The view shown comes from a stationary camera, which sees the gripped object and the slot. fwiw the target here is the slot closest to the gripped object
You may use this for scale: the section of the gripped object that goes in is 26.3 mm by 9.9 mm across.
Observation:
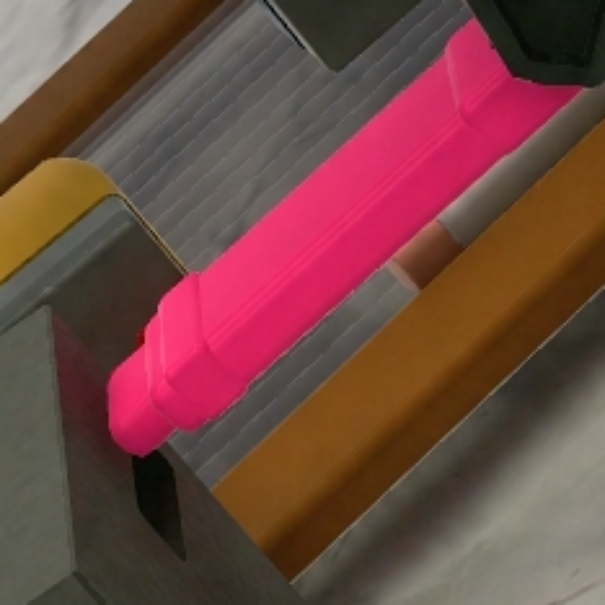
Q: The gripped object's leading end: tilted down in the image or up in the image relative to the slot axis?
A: down
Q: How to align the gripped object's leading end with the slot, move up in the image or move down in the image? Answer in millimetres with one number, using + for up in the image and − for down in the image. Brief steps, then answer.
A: Leading end at (118, 423), slot at (156, 488)
Gap along the axis ≈ 1.1 mm
Pushed straight in, it lands at (112, 428)
Its miss has a component of 74.2 px up in the image
Scale that way ≈ 7.46 px/mm
Offset = 74.2 / 7.46 = 9.9 mm
Final answer: -9.9
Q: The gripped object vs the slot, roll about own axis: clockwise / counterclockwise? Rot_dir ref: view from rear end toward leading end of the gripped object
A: clockwise
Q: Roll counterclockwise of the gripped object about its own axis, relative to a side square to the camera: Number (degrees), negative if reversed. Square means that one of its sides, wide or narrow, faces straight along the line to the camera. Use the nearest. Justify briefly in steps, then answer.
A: Across its leading end, its midline runs from (102, 408) to (135, 439)
Square to the camera, that would run from (103, 406) to (134, 441)
So it's rolled about 19° counterclockwise
Final answer: 19
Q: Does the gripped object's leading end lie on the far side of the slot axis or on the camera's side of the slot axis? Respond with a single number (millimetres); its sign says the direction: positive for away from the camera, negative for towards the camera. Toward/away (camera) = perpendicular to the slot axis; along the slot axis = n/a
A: -1.2
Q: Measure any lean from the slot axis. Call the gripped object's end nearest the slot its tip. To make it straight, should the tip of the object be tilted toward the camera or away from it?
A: The tip should be tilted 2° toward the camera.
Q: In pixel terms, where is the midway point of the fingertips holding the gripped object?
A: (478, 20)
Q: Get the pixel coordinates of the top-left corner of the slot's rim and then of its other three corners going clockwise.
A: (125, 412), (173, 467), (187, 566), (138, 510)
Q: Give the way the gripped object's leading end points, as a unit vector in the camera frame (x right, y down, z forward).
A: [-0.72, 0.64, 0.26]
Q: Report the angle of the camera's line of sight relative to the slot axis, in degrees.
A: 76 degrees
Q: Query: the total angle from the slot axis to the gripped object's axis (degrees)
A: 7 degrees
